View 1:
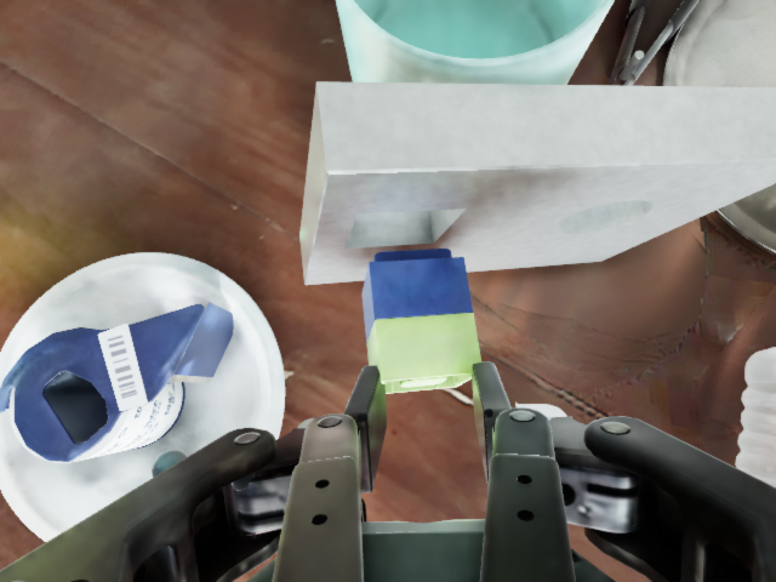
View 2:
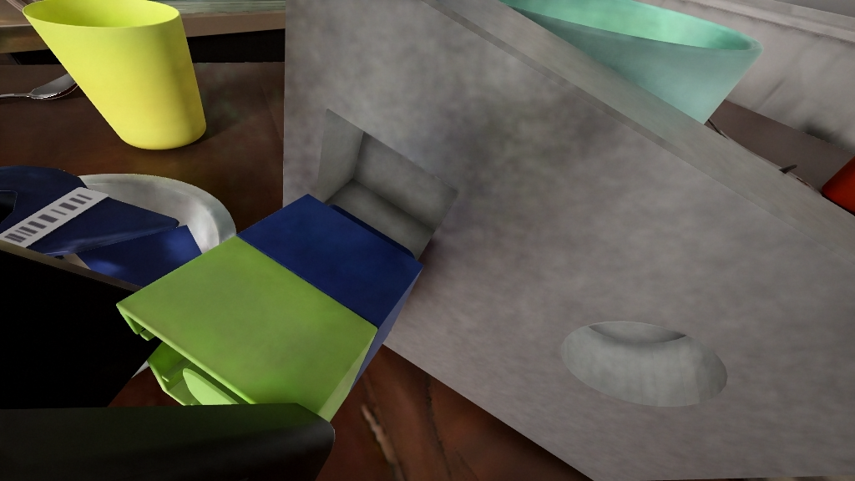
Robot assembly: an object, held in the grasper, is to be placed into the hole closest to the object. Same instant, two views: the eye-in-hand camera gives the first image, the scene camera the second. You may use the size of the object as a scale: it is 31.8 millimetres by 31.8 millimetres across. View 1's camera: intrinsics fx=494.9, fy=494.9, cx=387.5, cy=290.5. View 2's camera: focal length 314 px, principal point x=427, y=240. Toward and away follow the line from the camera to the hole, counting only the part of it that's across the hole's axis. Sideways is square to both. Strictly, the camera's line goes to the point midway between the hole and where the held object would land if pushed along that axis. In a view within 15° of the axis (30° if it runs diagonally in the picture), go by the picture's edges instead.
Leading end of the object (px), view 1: x=407, y=264
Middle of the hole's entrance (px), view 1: x=400, y=230
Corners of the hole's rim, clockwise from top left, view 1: x=357, y=213, x=466, y=208, x=434, y=243, x=343, y=248
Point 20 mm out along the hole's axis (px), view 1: x=408, y=288
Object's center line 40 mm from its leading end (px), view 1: x=422, y=375
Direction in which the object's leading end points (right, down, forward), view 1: [-0.11, -0.94, 0.31]
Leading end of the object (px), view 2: x=362, y=261
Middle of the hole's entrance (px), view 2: x=374, y=202
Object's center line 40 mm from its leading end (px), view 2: x=231, y=392
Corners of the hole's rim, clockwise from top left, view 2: x=326, y=107, x=459, y=190, x=410, y=272, x=313, y=210
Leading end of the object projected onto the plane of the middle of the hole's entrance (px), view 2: x=378, y=242
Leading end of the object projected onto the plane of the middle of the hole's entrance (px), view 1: x=404, y=241
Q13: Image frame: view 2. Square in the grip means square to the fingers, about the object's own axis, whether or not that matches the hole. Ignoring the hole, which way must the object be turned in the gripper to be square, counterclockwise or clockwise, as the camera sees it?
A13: It must be turned counterclockwise in the gripper.
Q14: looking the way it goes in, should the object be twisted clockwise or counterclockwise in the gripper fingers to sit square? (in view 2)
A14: counterclockwise
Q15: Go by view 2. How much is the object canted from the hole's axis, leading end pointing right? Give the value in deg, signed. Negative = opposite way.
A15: 4
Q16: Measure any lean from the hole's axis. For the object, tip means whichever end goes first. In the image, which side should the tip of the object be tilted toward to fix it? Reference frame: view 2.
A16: Left
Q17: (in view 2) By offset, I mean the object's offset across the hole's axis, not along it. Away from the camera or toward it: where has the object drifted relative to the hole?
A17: Away from it
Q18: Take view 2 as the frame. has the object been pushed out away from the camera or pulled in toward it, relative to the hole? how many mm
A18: pushed out away from the camera, 11.8 mm
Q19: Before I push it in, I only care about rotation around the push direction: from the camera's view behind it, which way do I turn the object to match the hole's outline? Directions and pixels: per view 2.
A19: Clockwise
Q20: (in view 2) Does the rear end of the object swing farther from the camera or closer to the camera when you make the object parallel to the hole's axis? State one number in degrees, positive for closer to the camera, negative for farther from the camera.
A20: -6
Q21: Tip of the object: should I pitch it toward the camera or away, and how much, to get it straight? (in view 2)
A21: Toward, 6°
